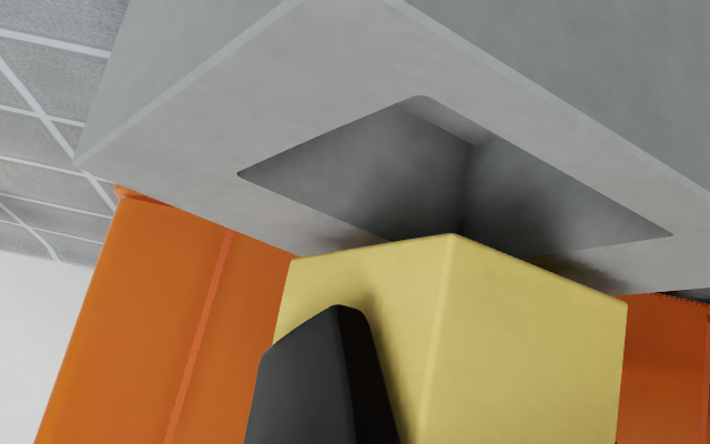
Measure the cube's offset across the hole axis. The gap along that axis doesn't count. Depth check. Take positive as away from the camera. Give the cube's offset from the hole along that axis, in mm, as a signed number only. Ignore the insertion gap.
+17.7

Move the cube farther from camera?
No

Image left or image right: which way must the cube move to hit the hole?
Image left

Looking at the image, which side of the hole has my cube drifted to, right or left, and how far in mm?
Right, 3.7 mm

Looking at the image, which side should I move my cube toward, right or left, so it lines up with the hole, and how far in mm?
Left, 3.7 mm

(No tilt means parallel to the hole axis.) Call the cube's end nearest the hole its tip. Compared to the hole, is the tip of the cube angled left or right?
Left.

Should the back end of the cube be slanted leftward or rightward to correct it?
It should be slanted leftward.

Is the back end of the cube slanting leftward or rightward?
It slants rightward.

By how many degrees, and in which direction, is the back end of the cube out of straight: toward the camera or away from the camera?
3°, away from the camera

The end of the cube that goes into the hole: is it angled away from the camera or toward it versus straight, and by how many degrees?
Toward the camera, 3°
